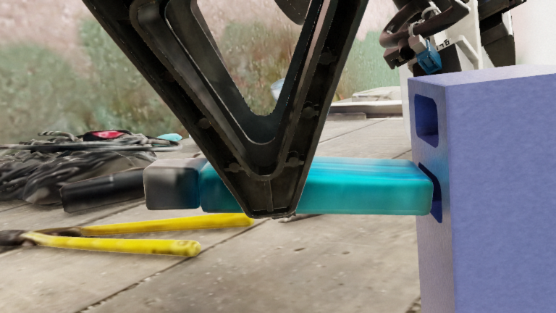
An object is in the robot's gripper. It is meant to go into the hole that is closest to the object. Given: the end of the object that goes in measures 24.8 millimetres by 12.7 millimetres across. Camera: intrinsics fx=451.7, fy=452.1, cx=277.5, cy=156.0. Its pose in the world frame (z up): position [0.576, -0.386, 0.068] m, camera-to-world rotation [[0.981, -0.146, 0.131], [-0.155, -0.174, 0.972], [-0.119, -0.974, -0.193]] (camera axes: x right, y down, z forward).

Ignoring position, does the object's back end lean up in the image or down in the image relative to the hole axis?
Up
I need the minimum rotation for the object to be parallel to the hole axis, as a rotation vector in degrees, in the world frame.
[-2, -8, -4]
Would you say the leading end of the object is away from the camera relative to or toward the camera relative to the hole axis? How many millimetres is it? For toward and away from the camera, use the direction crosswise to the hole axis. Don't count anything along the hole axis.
0.9 mm away
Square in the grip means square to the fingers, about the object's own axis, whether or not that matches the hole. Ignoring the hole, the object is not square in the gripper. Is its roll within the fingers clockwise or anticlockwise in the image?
Anticlockwise
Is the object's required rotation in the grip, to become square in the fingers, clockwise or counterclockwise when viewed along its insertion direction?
Clockwise
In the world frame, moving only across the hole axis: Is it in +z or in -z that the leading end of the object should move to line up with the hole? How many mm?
1.1 mm -z
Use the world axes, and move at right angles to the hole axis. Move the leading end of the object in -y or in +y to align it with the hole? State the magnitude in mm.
1.2 mm -y
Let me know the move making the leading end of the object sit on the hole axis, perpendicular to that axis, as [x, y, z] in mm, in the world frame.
[-0.3, -1.2, -1.1]
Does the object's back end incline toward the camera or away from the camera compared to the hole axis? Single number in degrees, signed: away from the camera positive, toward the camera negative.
-6
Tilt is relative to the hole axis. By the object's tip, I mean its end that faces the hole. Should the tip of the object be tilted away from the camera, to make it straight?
No
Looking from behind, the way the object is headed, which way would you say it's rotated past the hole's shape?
Clockwise.
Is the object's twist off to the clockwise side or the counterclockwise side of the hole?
clockwise
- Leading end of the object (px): (424, 187)
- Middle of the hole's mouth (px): (429, 191)
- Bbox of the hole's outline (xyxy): [418, 162, 442, 223]
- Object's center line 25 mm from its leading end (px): (341, 186)
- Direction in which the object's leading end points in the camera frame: [1.00, 0.01, 0.01]
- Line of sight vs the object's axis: 72°
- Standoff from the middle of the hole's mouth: 1.1 mm
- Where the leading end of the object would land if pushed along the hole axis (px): (427, 186)
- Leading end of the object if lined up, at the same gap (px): (425, 191)
